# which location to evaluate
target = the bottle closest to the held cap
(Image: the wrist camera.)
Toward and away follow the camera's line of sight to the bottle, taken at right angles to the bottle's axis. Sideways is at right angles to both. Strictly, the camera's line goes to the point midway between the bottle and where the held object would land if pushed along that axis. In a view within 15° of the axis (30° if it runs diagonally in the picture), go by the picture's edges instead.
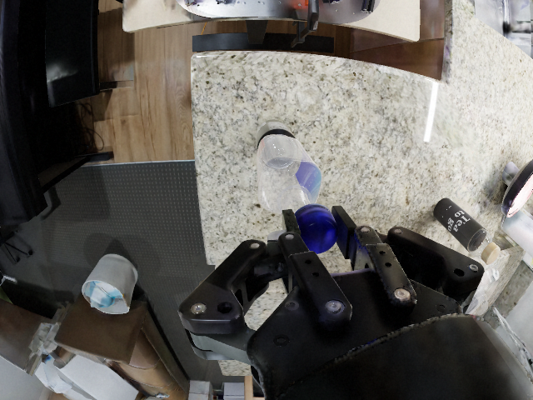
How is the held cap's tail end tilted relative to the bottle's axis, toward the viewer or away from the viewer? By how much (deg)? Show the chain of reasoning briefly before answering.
If it were straight, the held cap would be seen about 35° from end-on
It's seen about 35° from end-on
Its tail end leans 35 - 35 = 0°
Answer: 0°

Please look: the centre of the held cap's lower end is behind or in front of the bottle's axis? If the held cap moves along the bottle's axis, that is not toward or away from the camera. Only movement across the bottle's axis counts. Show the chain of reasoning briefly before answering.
Leading end at (312, 222), bottle at (298, 212)
Gap along the axis ≈ 36.0 mm
Pushed straight on, it lands at (302, 199)
Its miss has a component of 10.9 px toward the viewer
Scale that way ≈ 1.02 px/mm
Offset = 10.9 / 1.02 = 10.7 mm
Answer: in front

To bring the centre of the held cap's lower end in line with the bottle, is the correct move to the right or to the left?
left

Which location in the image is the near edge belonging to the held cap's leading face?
(305, 204)

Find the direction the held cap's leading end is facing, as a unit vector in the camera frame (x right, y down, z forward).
[-0.05, -0.46, 0.89]

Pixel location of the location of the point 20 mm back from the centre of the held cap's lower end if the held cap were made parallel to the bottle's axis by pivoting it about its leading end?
(318, 239)

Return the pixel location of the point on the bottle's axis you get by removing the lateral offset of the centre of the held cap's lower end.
(306, 237)
